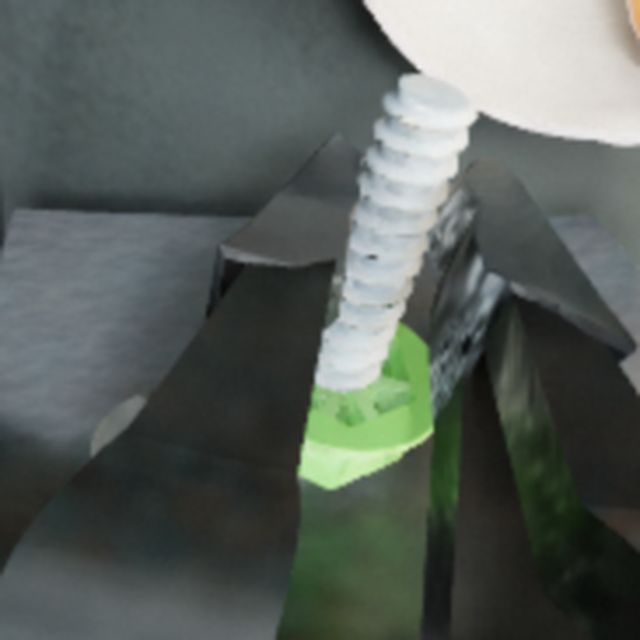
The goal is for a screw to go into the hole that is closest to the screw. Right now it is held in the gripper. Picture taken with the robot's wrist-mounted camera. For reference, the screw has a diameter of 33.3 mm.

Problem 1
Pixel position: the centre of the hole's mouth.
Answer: [199, 449]
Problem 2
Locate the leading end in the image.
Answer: [318, 424]
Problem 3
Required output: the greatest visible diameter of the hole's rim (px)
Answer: 215
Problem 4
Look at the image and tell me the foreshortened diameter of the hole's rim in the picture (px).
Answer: 138
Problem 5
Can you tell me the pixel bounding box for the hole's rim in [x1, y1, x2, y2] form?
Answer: [91, 385, 305, 524]
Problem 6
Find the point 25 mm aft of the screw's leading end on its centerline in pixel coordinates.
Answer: [360, 305]
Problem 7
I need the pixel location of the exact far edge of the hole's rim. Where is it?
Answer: [207, 385]
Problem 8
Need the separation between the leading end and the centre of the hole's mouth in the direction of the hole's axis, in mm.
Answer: 11
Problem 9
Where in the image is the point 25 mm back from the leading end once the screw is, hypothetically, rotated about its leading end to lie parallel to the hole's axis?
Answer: [332, 289]
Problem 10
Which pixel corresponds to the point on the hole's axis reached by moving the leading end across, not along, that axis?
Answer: [200, 396]
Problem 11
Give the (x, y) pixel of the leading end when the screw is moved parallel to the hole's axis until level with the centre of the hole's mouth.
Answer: [313, 476]
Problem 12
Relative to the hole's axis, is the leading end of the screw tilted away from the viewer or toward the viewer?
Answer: Away
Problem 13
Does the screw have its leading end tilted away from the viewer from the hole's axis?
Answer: Yes
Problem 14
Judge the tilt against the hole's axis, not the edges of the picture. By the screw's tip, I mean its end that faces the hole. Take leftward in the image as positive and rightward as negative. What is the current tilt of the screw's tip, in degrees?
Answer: 9.2°
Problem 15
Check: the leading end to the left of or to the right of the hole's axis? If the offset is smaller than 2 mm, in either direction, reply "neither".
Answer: Right
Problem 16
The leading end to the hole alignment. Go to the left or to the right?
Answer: Left
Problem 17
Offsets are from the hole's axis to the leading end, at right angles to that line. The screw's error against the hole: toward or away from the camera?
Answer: Toward
